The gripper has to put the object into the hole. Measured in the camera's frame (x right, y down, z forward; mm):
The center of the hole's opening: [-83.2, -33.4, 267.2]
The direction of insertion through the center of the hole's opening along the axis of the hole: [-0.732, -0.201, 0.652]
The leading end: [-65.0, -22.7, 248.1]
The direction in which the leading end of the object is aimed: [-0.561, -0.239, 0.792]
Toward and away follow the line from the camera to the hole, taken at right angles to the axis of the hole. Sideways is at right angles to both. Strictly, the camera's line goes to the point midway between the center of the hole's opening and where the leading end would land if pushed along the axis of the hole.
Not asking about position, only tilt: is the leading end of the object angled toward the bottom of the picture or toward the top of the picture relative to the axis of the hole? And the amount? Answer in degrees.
4° up

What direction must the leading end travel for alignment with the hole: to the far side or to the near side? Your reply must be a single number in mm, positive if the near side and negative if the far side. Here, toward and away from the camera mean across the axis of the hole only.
-1.4

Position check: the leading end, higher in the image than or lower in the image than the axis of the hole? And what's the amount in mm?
5.5 mm lower

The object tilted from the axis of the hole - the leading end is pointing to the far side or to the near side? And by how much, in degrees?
12° to the far side
